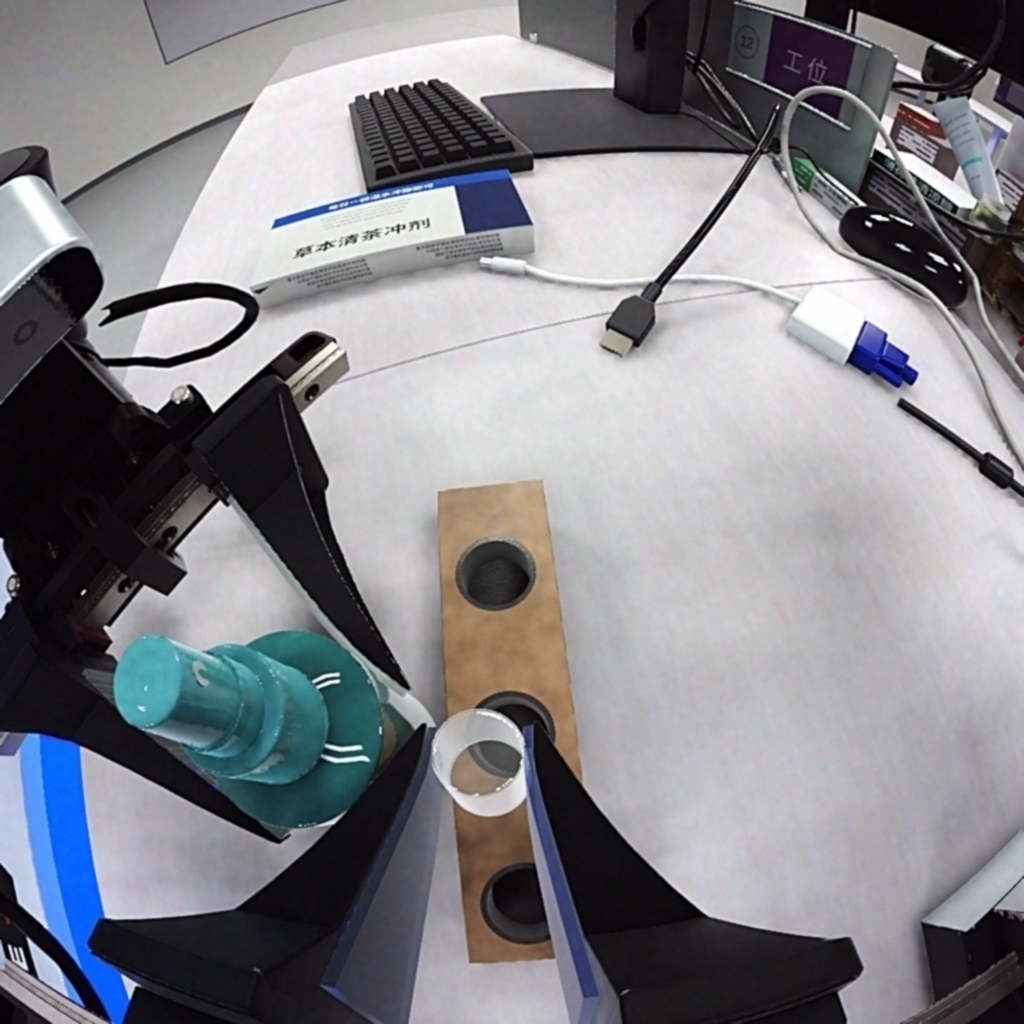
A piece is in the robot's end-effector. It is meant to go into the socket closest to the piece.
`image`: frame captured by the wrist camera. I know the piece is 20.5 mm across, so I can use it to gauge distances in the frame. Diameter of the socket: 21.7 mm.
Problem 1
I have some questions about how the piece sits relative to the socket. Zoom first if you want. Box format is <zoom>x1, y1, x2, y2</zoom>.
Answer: <zoom>380, 600, 680, 900</zoom>
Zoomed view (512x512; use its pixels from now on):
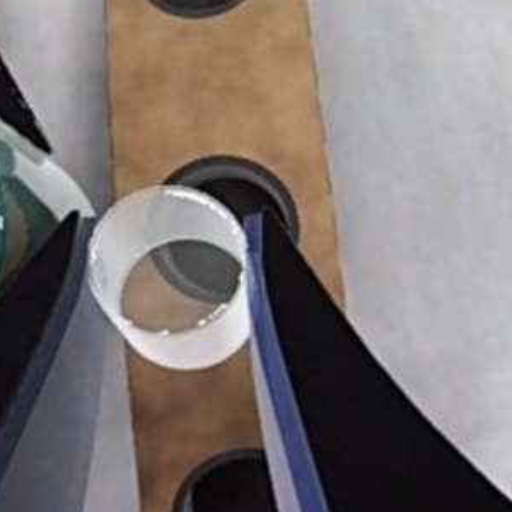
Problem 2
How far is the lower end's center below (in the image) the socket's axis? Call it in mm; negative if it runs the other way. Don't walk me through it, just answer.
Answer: 12
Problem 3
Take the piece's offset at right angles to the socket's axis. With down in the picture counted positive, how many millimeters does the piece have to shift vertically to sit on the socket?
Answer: -12 mm
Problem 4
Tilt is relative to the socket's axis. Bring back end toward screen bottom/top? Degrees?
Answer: Toward screen bottom, 12°
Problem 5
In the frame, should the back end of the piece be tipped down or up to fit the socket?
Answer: down
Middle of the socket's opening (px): (222, 229)
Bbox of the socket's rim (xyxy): [155, 165, 289, 294]
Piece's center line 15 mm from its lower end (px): (175, 277)
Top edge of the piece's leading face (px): (188, 234)
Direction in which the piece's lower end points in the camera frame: [0.06, 0.66, 0.75]
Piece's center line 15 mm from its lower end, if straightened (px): (174, 301)
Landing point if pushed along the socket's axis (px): (196, 300)
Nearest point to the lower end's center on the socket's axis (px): (215, 221)
